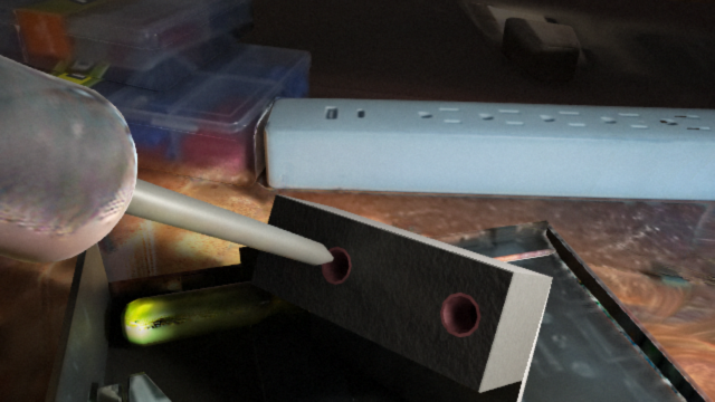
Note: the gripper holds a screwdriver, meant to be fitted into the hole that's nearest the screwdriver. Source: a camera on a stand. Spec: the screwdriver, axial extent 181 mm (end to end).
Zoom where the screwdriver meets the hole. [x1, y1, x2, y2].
[210, 190, 380, 360]
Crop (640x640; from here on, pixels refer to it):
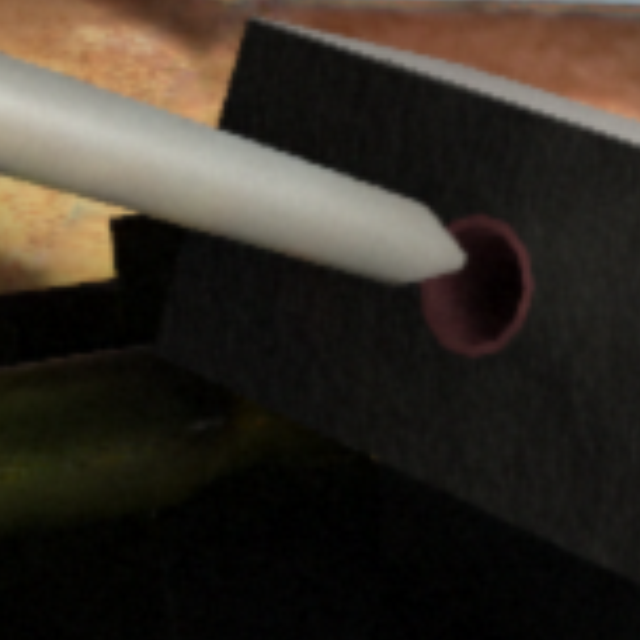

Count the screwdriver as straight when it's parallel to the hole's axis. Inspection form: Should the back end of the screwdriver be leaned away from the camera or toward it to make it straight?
The back end should be leaned 11° away from the camera.

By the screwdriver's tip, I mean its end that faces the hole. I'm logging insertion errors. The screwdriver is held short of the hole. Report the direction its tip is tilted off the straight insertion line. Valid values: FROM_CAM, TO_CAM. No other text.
FROM_CAM

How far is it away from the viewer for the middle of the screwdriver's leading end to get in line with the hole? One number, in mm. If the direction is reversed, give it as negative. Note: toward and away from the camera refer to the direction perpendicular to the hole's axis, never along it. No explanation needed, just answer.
1

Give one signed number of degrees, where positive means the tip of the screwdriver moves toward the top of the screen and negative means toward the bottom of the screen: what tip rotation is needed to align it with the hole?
5

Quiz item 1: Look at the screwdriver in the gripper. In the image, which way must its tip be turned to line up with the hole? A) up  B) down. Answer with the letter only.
A

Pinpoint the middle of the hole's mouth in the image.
(475, 285)

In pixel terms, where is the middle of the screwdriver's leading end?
(454, 259)

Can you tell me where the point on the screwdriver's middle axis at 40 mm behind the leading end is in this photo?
(117, 143)

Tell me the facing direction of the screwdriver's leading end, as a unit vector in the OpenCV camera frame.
[0.38, 0.23, 0.89]

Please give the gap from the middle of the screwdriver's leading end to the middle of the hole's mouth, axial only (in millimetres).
4 mm

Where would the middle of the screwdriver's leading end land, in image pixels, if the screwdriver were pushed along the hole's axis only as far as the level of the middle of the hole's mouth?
(487, 262)

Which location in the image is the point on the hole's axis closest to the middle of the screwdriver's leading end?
(442, 282)
